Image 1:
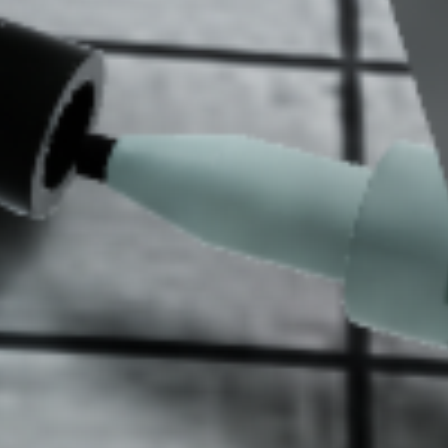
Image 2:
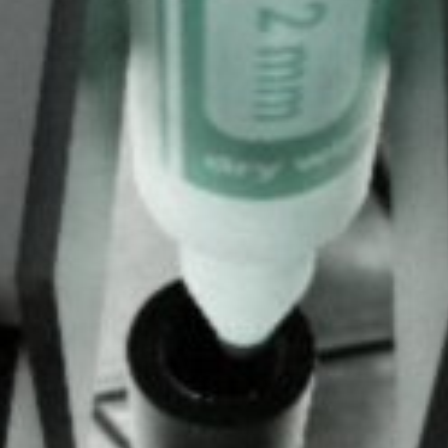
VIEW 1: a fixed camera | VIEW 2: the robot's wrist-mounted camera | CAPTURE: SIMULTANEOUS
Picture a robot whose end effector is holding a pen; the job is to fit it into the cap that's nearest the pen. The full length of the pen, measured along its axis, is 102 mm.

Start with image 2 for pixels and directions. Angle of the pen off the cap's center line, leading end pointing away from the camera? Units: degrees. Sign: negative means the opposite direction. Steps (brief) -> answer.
If it were straight, the pen would be seen about 33° from end-on
It's seen about 26° from end-on
Its back end leans 33 - 26 = 7° nearer to the camera, so its leading end points further from the camera
So: 7
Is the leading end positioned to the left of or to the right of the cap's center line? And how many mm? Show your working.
Leading end at (242, 336), cap at (221, 346)
Gap along the axis ≈ 2.2 mm
Pushed straight in, it lands at (241, 350)
Its miss has a component of 20.5 px to the right
Scale that way ≈ 12.12 px/mm
Offset = 20.5 / 12.12 = 1.7 mm
So: 1.7 mm right
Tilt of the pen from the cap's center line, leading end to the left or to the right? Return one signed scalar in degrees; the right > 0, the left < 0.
1
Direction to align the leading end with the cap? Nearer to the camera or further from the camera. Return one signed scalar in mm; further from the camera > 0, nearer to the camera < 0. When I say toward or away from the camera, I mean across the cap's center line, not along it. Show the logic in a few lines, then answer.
Image 2: leading end at (242, 336), cap at (221, 346)
Image 1: leading end at (83, 153), cap at (69, 135)
Let g be the gap along the axis, d the offset away from image 2's camera, and s the offset to the right in image 2
s ≈ 1.7 mm
In image 2 it looks 0.9 mm out along the axis: 0.54 g + 0.84 d - 0.01 s = 0.9
In image 1 it looks 1.7 mm out along the axis: 0.97 g + 0.18 d - 0.18 s = 1.7
Solving: g = 2.1 mm, d = -0.3 mm
So: 0.3
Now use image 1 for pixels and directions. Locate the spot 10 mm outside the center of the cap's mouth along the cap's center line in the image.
(172, 175)
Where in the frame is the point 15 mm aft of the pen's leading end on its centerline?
(242, 195)
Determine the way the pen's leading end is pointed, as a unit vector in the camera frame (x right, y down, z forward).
[-0.91, -0.25, 0.34]
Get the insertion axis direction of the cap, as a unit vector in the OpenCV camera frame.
[-0.90, -0.35, 0.26]
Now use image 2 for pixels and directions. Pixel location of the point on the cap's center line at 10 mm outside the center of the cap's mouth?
(225, 277)
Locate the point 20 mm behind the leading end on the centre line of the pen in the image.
(249, 215)
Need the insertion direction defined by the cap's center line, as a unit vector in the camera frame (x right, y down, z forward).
[0.00, 0.55, 0.83]
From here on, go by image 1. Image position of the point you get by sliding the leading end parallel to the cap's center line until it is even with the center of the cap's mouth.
(61, 144)
